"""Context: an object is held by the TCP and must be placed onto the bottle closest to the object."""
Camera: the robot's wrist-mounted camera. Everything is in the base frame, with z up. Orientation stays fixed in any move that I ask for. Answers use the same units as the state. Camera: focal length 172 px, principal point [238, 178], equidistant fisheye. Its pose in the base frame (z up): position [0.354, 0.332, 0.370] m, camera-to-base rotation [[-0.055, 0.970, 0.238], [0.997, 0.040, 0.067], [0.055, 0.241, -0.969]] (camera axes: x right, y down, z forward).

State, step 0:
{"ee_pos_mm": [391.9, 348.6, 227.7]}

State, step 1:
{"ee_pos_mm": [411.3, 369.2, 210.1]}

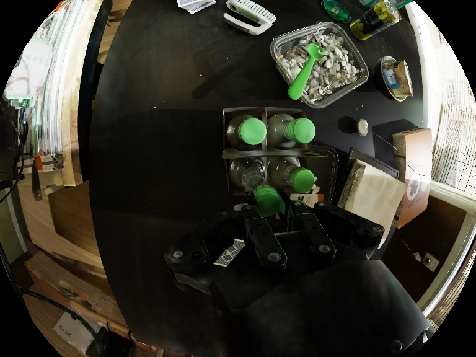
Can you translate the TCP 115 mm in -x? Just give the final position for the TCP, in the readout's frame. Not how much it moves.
[296.3, 369.2, 210.1]
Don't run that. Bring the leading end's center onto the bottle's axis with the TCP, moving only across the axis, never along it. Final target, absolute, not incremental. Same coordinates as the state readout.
[401.2, 360.8, 210.1]
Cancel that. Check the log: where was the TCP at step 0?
[391.9, 348.6, 227.7]
